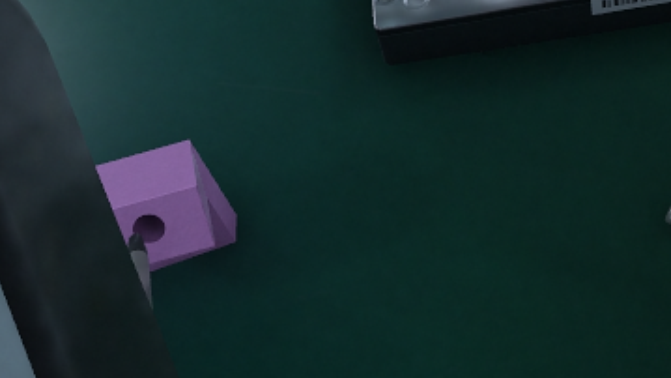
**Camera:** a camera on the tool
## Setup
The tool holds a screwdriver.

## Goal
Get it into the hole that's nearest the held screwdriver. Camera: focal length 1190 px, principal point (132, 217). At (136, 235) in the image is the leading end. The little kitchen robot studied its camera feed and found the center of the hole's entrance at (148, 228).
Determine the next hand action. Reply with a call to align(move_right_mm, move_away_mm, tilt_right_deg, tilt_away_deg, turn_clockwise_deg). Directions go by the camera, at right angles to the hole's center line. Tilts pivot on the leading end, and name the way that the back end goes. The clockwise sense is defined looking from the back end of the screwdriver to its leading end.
align(3.1, 10.4, 0, 6, 0)
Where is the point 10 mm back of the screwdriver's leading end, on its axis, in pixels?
(137, 252)
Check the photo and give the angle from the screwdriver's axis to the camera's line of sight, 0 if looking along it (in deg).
23 degrees
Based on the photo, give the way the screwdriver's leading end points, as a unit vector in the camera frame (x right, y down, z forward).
[-0.01, -0.38, 0.93]
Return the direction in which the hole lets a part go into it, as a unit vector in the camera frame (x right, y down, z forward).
[-0.02, -0.47, 0.88]
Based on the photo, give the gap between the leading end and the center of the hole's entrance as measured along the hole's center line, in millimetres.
21.9 mm
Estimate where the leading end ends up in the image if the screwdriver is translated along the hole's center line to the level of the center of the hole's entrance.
(133, 193)
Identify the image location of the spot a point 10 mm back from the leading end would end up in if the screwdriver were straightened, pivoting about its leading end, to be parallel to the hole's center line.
(137, 256)
